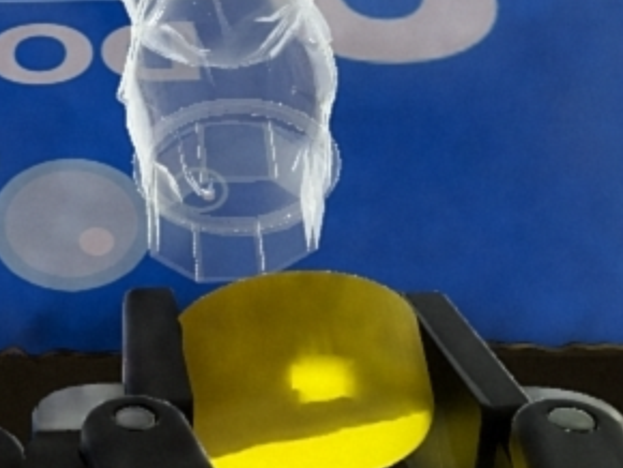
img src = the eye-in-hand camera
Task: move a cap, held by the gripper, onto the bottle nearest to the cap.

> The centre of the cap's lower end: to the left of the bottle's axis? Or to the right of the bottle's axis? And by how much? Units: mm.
Right, 6.6 mm
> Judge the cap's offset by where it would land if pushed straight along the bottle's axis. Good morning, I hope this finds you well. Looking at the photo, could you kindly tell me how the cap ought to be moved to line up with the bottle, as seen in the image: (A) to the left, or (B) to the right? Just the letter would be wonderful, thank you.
A
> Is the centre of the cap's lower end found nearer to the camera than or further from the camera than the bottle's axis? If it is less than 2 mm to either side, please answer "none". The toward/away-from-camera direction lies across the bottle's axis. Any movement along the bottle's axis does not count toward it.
Nearer
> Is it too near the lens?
Yes
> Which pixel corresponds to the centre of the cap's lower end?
[290, 338]
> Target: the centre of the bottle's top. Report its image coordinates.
[235, 232]
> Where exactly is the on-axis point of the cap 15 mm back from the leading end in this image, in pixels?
[303, 433]
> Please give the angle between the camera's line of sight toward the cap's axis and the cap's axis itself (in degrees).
58°
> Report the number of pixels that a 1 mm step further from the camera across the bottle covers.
3.7
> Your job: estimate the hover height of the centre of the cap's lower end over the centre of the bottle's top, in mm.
29.5 mm
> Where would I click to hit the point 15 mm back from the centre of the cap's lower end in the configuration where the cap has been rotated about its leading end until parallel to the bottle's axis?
[302, 433]
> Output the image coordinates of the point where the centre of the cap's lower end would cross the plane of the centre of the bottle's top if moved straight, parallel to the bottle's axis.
[271, 180]
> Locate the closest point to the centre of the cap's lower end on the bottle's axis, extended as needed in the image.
[250, 386]
